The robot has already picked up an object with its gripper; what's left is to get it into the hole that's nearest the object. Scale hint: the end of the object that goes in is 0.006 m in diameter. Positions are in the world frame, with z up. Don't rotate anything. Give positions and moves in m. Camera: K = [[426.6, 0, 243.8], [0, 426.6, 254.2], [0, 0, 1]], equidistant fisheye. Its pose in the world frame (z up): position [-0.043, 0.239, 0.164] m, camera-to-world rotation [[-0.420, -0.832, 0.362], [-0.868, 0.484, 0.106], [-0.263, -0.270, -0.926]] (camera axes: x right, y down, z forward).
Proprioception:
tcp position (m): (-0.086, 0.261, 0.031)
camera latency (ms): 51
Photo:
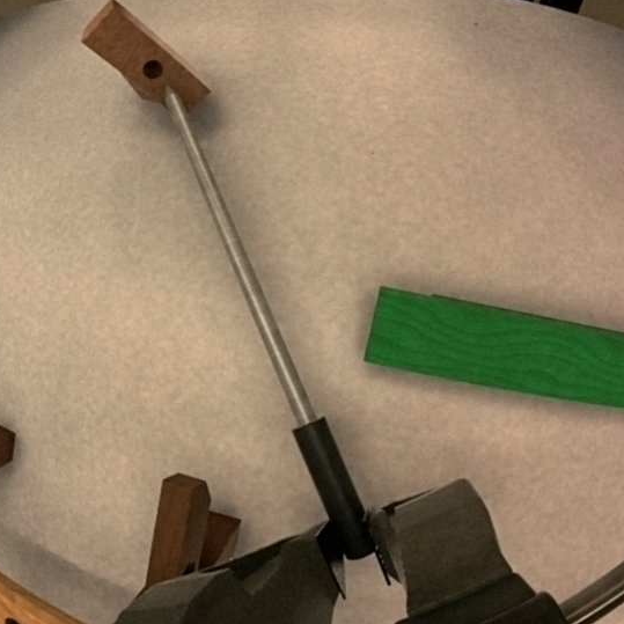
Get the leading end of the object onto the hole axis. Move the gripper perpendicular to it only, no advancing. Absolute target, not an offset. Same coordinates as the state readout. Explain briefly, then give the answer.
Now at (-0.086, 0.261, 0.031)
Move by (0.004, 0.001, 0.009)
x: -0.086 + 0.004 = -0.082
y: 0.261 + 0.001 = 0.262
z: 0.031 + 0.009 = 0.040
So: (-0.082, 0.262, 0.040)
